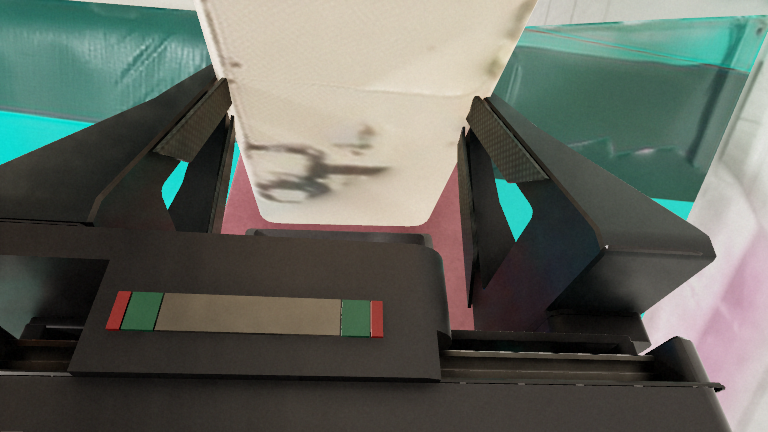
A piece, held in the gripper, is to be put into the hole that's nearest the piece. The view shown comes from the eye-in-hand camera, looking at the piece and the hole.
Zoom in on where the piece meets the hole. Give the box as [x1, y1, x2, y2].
[210, 0, 540, 330]
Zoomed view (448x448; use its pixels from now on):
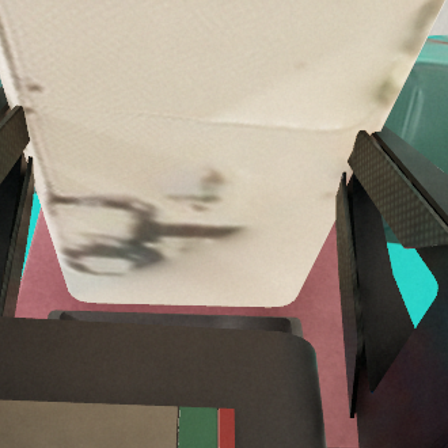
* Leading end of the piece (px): (184, 298)
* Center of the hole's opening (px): (177, 326)
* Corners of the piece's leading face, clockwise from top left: (82, 287), (283, 292), (284, 308), (81, 304)
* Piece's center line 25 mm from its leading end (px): (188, 259)
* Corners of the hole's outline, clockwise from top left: (60, 311), (289, 318), (293, 341), (55, 335)
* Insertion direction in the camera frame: [-0.10, 0.70, 0.71]
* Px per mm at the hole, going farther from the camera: 2.3
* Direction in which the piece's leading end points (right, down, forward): [-0.12, 0.45, 0.89]
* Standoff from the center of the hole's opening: 0.85 cm
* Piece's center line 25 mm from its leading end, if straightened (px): (188, 238)
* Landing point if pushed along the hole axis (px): (183, 316)
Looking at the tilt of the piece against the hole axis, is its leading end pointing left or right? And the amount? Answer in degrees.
1 deg left
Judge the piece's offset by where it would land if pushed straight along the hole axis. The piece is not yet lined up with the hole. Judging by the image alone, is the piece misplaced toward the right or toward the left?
Toward the right
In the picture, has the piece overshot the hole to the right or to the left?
It has overshot to the right.
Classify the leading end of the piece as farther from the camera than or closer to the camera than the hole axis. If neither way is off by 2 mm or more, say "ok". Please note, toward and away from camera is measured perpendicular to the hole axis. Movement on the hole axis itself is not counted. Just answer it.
Farther
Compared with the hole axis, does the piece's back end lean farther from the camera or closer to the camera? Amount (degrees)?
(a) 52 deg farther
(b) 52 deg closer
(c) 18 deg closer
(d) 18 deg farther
c
